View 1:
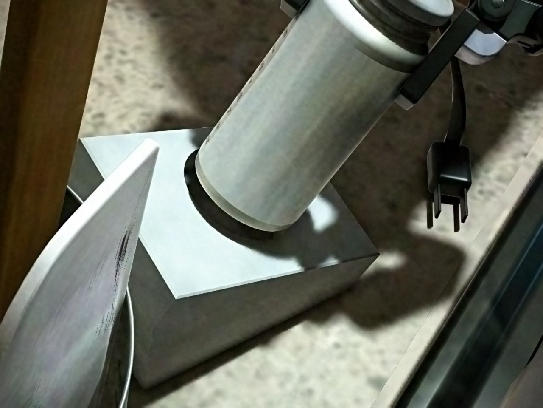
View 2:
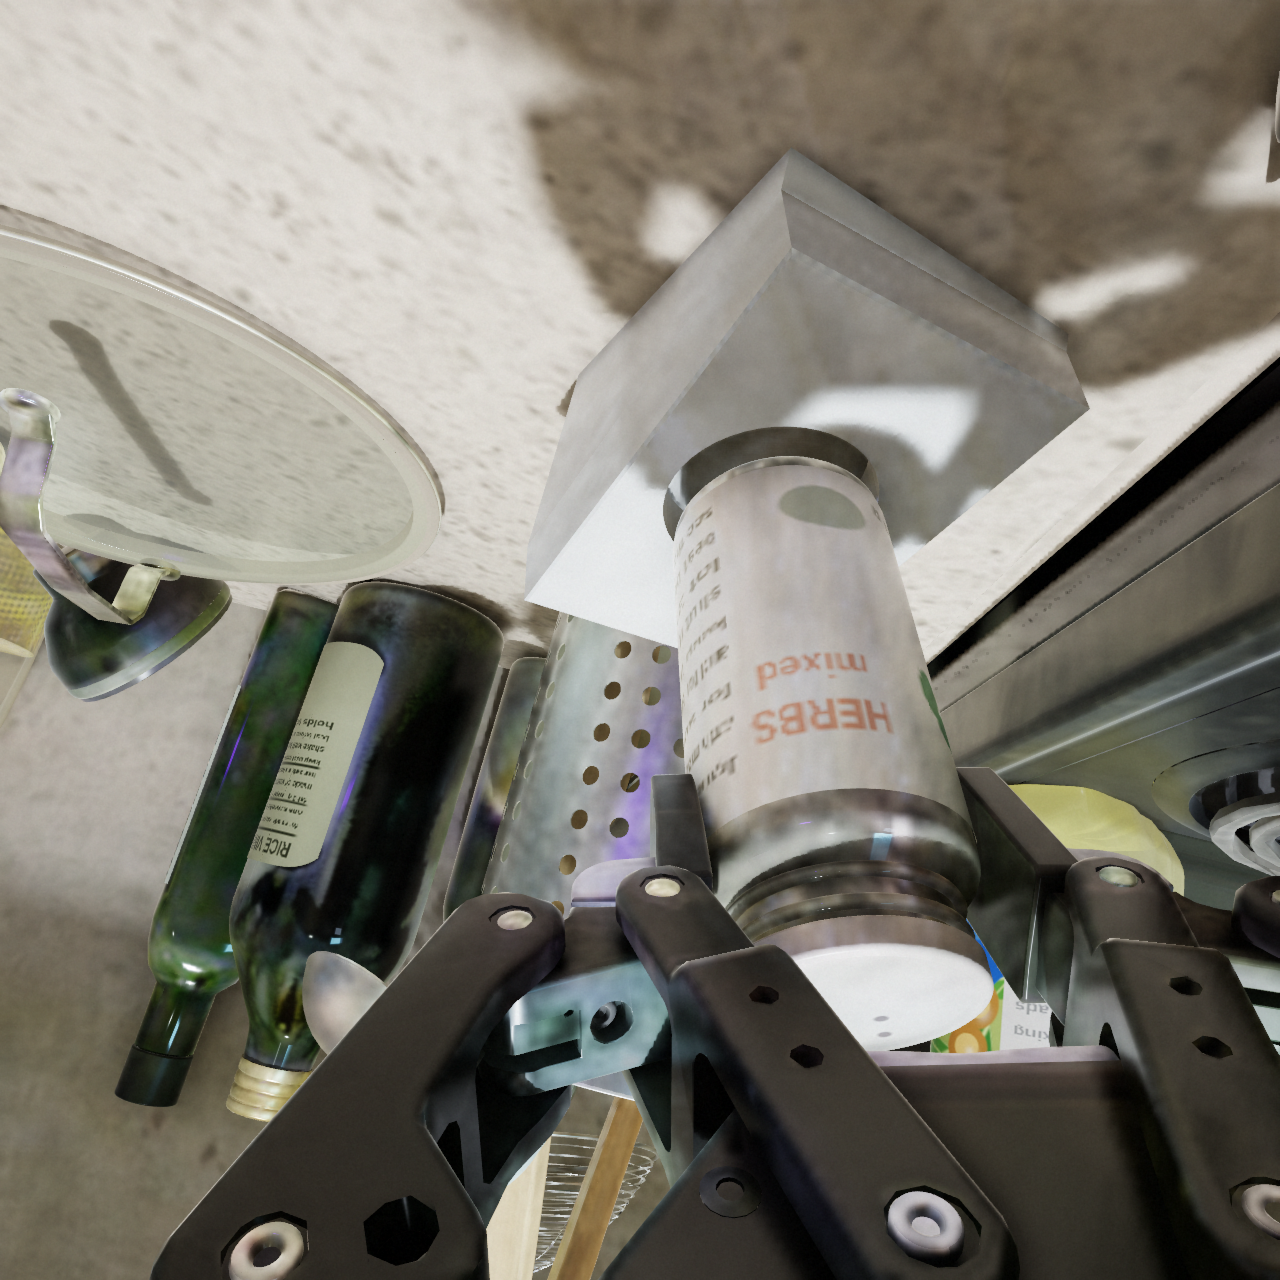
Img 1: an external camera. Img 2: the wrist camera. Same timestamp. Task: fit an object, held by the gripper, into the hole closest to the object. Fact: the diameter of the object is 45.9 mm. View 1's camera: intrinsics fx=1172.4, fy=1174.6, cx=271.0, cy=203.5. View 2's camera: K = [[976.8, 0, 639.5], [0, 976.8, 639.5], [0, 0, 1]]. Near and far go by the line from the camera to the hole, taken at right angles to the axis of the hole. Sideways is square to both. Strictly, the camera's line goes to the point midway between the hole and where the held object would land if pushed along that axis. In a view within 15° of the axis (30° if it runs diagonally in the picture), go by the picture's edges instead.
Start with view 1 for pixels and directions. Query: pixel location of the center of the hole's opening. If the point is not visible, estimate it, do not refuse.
[238, 192]
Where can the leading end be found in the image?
[242, 191]
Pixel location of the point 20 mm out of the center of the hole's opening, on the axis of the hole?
[264, 158]
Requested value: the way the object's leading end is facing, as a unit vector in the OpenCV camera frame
[-0.54, 0.69, 0.49]
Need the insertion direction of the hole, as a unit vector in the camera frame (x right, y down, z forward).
[-0.50, 0.63, 0.59]
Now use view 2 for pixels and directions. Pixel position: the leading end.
[776, 532]
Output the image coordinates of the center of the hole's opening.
[770, 507]
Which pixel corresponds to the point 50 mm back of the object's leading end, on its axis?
[806, 711]
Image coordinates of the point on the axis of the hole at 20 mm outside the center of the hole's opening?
[779, 578]
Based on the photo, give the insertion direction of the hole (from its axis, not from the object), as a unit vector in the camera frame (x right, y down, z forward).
[-0.02, -0.82, 0.58]
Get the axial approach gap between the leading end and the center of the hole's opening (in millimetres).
4.0 mm
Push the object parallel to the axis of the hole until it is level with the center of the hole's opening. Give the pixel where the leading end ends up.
[774, 518]
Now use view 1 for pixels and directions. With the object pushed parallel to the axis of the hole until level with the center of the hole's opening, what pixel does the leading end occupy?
[237, 198]
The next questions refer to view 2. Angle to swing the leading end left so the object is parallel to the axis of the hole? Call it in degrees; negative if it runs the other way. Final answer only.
-1
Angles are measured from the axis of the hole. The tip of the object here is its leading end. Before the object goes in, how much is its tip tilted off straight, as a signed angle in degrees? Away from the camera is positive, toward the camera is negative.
+7°
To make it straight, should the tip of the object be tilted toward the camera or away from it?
The tip should be tilted 7° toward the camera.
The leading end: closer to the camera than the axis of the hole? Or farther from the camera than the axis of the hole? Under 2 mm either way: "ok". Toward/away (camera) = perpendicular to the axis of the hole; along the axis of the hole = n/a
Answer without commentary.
Farther
